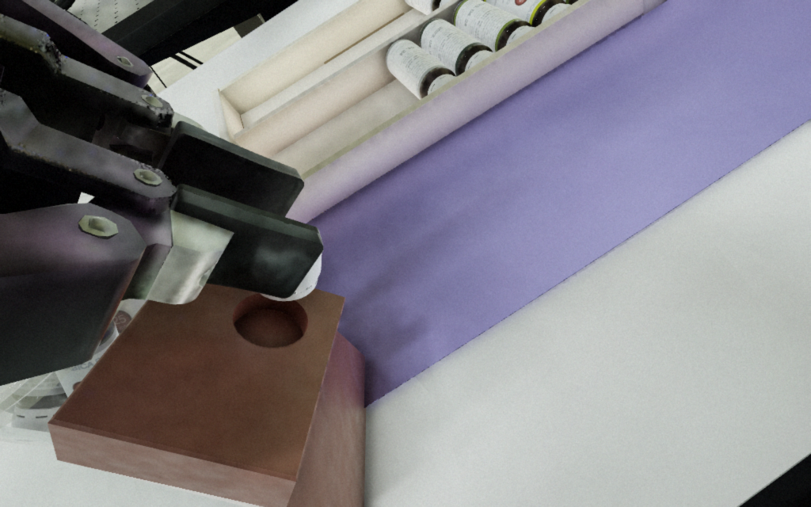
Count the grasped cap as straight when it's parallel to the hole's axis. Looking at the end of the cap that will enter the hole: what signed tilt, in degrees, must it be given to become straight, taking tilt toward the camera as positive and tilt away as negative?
3°

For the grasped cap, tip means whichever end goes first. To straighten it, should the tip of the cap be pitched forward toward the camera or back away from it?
The tip should be pitched forward toward the camera.

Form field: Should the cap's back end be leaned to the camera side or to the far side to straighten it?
The back end should be leaned 3° to the far side.

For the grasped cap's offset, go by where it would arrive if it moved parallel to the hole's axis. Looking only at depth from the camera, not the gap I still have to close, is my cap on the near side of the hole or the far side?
It's on the far side.

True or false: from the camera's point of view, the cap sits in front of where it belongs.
False

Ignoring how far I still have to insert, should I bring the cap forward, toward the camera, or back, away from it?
I should bring it forward.

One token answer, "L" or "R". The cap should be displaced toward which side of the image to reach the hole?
L

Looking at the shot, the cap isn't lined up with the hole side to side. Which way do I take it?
Left

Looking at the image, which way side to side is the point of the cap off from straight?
Right

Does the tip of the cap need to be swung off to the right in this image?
No.
